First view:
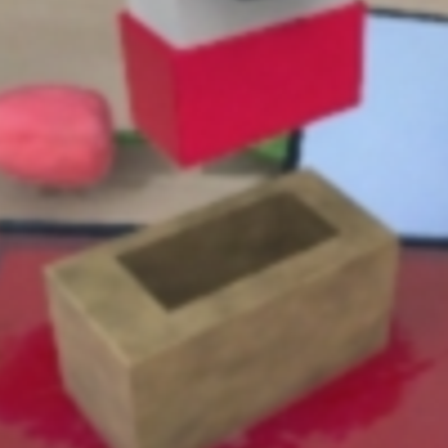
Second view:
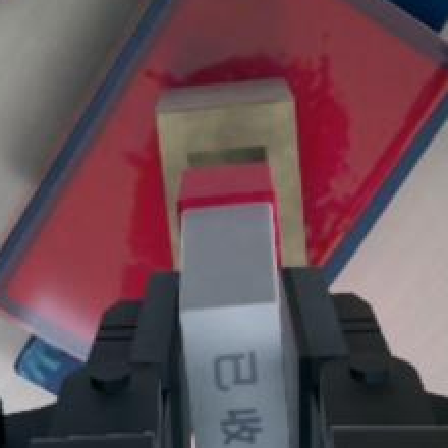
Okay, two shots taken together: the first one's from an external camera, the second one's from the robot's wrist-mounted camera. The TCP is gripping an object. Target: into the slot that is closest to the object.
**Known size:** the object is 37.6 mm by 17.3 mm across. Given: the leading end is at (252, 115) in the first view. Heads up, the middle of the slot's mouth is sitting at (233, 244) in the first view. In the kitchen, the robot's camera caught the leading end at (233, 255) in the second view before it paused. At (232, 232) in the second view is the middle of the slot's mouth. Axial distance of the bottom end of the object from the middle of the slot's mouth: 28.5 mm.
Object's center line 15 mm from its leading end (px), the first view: (249, 40)
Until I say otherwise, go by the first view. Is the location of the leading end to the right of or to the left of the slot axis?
Right
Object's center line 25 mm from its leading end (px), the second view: (235, 304)
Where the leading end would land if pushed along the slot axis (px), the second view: (231, 215)
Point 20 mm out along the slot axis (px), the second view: (234, 260)
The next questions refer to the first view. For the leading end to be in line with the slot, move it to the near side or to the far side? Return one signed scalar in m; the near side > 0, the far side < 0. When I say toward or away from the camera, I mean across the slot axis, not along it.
0.002
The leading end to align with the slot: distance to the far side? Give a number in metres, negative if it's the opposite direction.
-0.002
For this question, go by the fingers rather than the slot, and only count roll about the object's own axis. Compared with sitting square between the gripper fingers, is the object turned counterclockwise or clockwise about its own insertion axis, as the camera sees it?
Counterclockwise
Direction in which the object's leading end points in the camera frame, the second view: [-0.02, -0.33, 0.95]
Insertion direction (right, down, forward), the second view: [-0.02, -0.30, 0.95]
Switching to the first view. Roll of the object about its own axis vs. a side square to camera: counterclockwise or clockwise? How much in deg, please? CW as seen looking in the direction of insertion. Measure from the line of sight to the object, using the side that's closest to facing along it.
33 degrees counterclockwise
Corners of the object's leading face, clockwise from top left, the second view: (180, 168), (269, 160), (283, 336), (200, 343)
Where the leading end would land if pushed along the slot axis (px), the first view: (252, 237)
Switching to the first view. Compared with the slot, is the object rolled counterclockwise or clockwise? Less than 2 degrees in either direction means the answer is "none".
none
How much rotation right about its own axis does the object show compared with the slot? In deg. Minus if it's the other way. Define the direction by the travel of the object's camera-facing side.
0
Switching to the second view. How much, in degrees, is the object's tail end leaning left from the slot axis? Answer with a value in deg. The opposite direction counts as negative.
0
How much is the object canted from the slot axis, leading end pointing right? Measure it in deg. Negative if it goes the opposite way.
0
